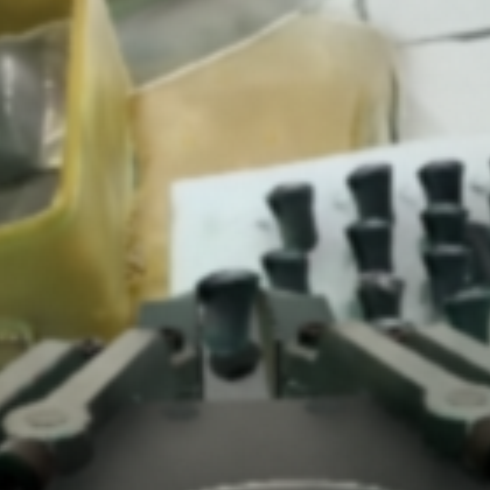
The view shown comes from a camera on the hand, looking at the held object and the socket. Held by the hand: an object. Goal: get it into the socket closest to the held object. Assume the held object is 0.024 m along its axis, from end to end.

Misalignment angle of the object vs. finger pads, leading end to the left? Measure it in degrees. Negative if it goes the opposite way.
+1

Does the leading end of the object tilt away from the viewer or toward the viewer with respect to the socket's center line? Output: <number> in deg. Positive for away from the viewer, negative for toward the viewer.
+4

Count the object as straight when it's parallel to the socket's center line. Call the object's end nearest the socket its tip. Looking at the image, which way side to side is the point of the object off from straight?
Left

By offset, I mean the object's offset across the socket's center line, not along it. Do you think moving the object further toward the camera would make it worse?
Yes

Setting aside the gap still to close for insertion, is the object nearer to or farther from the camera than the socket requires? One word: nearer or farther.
nearer

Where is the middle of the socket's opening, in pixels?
(234, 358)

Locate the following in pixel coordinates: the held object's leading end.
(226, 337)

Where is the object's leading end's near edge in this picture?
(233, 357)

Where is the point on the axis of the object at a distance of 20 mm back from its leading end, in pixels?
(227, 288)

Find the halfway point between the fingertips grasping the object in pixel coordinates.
(226, 295)

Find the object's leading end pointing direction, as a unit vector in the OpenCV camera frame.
[0.00, 0.74, 0.68]

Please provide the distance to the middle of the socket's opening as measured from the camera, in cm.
26.3 cm

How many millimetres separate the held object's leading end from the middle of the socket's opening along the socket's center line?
21 mm

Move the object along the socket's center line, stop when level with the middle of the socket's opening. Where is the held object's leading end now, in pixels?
(242, 380)

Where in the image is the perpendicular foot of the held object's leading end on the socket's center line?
(218, 314)

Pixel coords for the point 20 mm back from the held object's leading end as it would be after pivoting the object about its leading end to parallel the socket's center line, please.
(207, 289)
